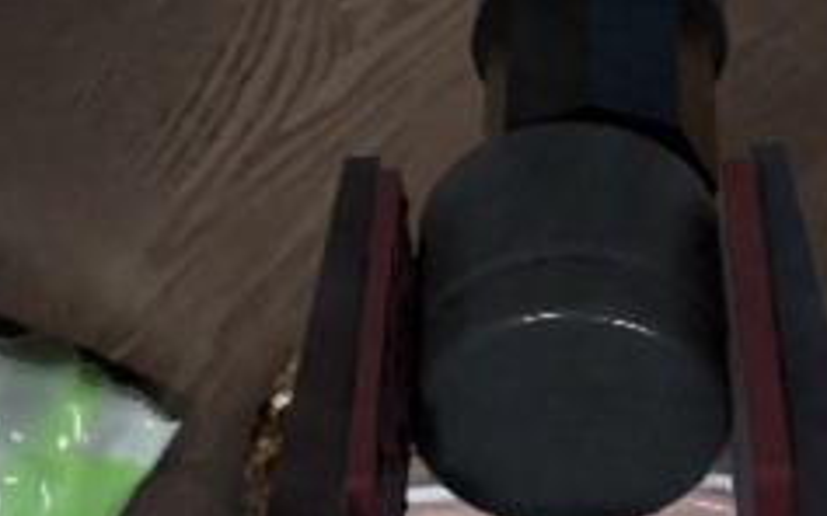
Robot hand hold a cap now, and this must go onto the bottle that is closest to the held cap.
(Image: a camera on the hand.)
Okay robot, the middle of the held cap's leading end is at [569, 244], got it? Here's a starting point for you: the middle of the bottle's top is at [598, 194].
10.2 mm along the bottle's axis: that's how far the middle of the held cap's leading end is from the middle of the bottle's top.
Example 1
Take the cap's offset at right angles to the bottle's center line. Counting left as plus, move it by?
-3 mm

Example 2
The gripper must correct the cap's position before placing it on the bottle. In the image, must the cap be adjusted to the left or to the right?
To the right

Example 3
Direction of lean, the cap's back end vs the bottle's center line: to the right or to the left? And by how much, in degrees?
1° right

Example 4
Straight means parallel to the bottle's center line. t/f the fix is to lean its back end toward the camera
false

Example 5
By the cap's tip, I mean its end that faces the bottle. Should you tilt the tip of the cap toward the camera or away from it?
toward

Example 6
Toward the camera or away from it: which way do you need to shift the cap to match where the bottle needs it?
Away

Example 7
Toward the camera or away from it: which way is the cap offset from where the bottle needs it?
Toward
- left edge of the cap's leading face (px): [417, 244]
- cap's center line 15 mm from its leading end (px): [570, 344]
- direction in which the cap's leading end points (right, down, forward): [-0.02, -0.64, 0.76]
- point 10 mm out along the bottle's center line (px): [597, 262]
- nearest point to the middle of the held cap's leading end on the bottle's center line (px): [597, 264]
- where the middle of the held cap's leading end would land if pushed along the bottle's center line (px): [571, 174]
